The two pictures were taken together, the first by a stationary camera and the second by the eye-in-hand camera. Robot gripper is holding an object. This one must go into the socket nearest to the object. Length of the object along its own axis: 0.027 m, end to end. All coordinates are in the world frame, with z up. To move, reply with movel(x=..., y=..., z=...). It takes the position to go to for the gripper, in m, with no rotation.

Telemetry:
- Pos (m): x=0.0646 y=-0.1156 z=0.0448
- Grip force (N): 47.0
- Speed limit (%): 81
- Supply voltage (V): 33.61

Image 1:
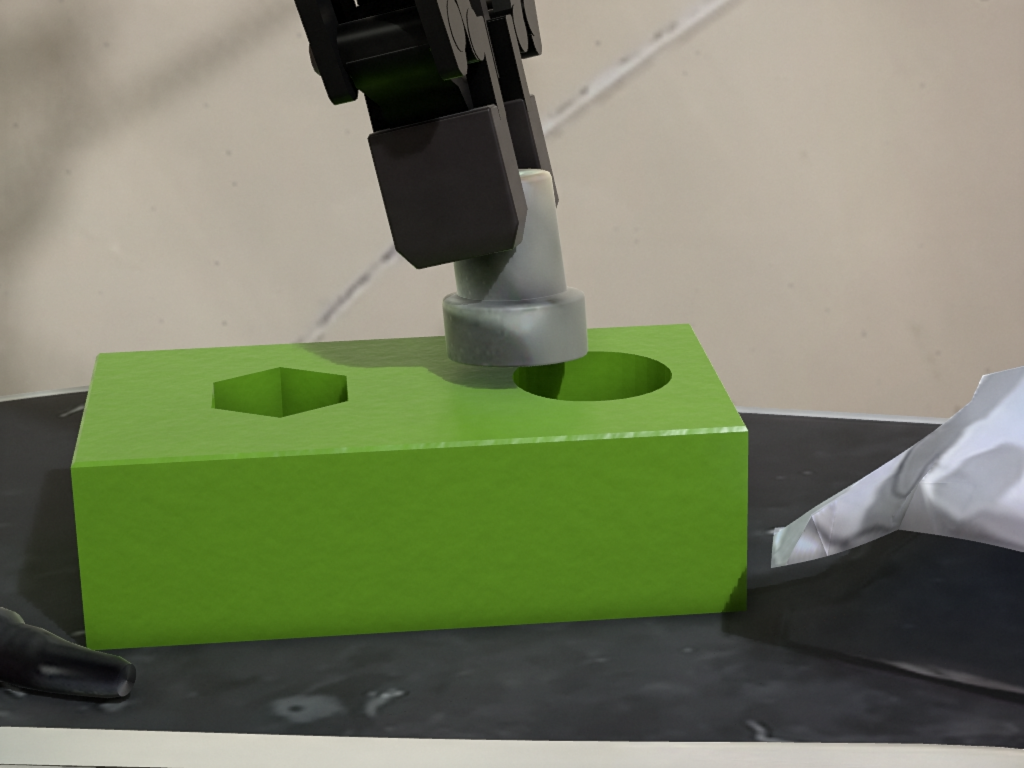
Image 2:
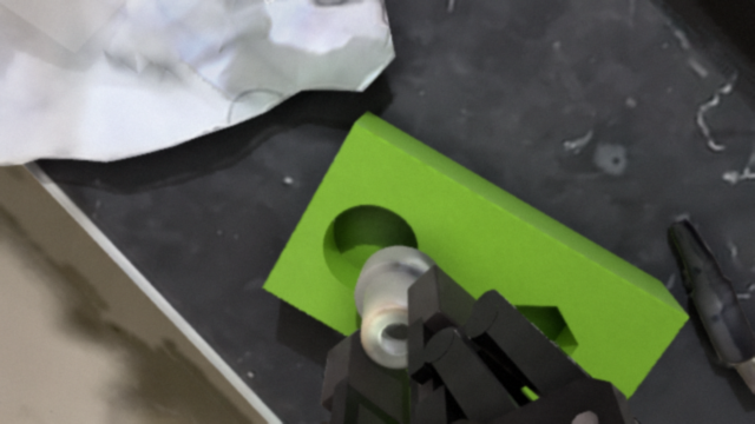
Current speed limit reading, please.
81%

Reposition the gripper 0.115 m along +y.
movel(x=0.0646, y=-0.0006, z=0.0448)
